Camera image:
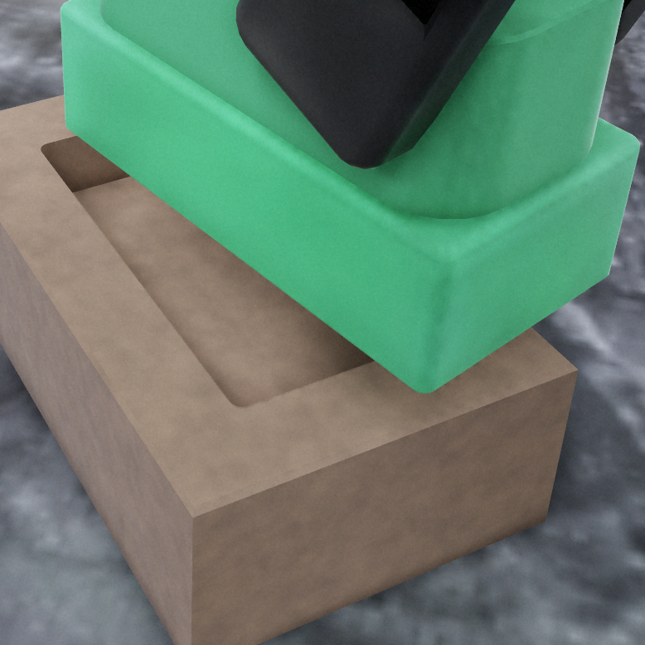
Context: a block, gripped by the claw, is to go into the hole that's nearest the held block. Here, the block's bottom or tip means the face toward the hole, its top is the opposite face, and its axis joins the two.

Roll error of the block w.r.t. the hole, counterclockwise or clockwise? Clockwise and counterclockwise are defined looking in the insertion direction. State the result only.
counterclockwise
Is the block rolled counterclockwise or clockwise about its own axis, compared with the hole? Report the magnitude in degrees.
counterclockwise, 13°
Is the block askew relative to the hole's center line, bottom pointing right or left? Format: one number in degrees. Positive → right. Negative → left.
-1
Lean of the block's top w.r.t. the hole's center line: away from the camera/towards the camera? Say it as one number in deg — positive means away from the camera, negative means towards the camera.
-1
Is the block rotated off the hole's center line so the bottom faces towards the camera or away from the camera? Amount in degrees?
away, 1°
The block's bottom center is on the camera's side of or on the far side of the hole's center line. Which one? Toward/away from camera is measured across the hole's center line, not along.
camera's side
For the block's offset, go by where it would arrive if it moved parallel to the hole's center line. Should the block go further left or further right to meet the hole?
left
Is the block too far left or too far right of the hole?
right
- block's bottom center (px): [315, 193]
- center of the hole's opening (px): [226, 229]
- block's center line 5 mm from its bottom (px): [317, 159]
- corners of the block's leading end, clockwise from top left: [60, 124], [239, 48], [614, 273], [423, 399]
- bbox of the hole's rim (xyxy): [37, 97, 458, 410]
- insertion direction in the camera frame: [0.02, 0.85, 0.53]
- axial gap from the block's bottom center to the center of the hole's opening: 19.9 mm
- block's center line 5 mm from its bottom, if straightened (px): [317, 159]
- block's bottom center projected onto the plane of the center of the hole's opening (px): [306, 318]
